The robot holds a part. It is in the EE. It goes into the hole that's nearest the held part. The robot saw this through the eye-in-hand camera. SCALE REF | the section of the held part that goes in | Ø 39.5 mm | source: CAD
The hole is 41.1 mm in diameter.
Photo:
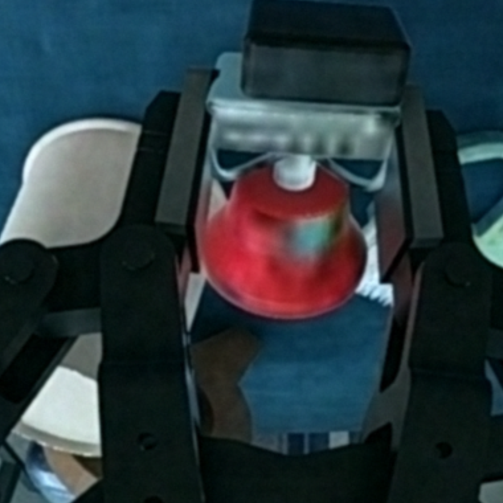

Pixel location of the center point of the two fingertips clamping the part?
(299, 125)
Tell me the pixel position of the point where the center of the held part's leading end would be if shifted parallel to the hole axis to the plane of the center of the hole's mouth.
(178, 417)
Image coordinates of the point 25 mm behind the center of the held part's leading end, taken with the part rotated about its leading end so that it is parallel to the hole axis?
(325, 190)
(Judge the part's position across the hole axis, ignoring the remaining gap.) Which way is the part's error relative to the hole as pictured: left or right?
Right
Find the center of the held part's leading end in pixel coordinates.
(282, 261)
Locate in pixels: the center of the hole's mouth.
(155, 410)
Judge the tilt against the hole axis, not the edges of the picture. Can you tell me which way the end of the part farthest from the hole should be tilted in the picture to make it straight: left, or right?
Right
